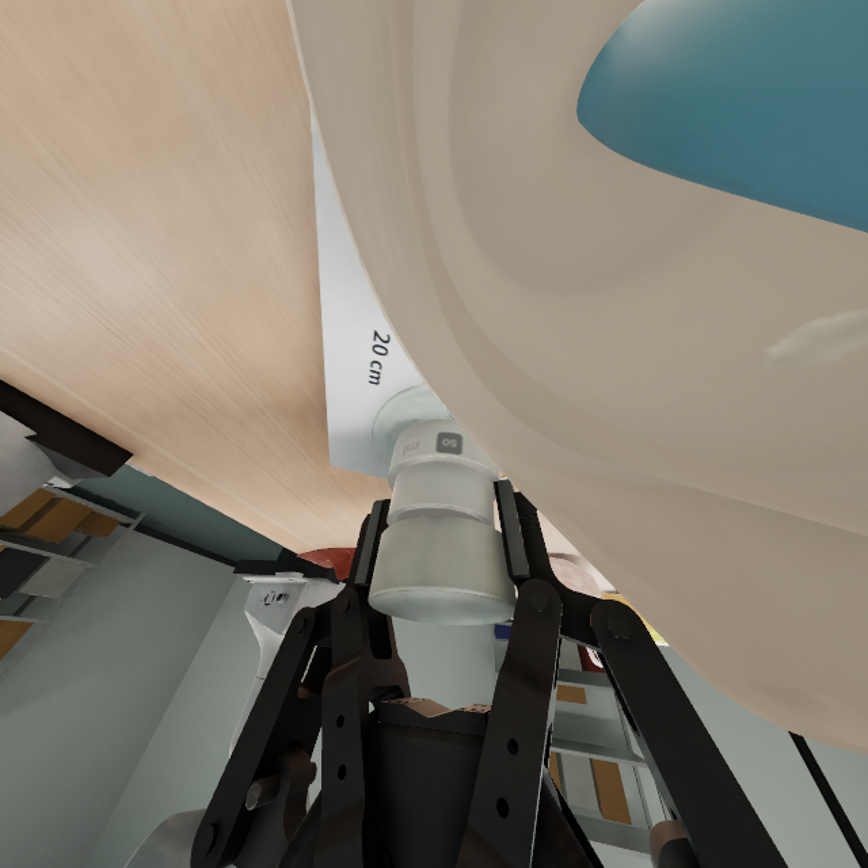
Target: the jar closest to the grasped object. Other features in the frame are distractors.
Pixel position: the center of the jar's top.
[440, 528]
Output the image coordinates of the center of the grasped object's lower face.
[443, 546]
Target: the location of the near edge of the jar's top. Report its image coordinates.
[441, 504]
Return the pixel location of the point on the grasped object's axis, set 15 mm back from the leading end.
[442, 585]
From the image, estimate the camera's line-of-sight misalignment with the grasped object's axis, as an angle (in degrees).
68
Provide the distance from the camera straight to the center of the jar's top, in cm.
11.3 cm
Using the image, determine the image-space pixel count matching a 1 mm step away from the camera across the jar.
0.9
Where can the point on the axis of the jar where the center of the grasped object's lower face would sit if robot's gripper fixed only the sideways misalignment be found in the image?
[439, 539]
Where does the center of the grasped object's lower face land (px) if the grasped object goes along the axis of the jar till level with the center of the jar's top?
[444, 536]
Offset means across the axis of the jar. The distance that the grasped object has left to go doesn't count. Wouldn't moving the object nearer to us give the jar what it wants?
Yes
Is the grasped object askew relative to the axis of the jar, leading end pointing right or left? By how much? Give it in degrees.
2° left
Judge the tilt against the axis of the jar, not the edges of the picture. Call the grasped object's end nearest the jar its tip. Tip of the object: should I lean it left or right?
Right.
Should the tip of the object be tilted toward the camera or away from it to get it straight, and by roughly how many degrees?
Toward the camera, 4°
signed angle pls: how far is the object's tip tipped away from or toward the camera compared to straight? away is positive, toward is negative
+4°
